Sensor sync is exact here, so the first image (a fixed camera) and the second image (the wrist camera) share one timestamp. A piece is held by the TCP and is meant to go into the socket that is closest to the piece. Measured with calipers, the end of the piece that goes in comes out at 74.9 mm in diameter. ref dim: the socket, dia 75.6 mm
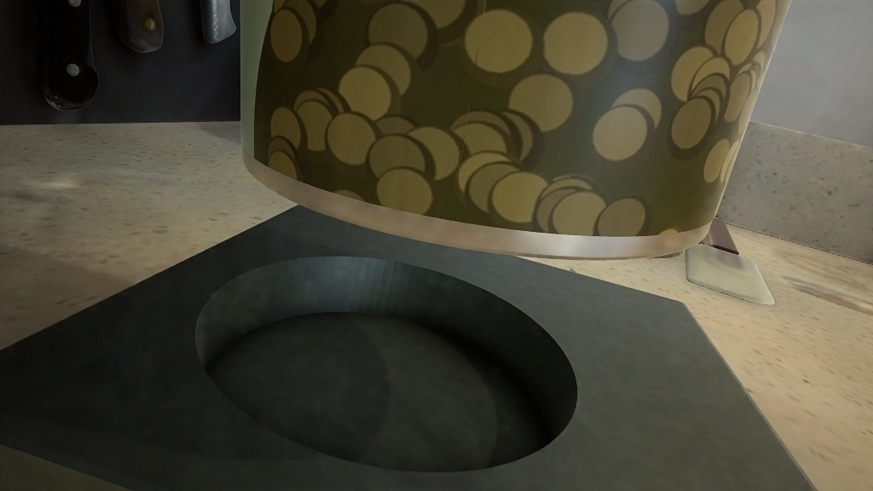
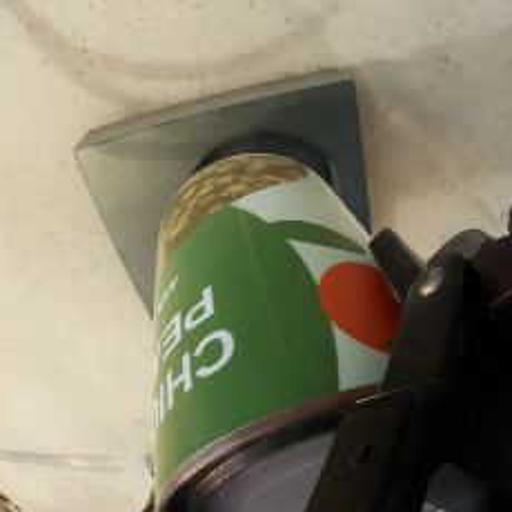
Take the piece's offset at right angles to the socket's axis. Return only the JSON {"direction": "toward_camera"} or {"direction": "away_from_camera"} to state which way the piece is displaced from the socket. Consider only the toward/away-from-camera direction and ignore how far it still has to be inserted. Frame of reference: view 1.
{"direction": "toward_camera"}

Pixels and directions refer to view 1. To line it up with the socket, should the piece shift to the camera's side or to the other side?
the other side

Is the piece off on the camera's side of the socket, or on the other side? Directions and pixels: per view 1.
the camera's side

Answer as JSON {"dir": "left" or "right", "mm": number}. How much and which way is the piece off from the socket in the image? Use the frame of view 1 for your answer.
{"dir": "right", "mm": 7.1}

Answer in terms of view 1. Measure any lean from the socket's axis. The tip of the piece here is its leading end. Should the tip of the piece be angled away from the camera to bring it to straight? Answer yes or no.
no

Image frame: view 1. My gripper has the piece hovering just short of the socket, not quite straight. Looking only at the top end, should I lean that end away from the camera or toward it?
Away from the camera.

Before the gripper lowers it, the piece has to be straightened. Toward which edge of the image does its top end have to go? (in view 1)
Right

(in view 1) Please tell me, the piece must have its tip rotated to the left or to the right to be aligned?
To the left.
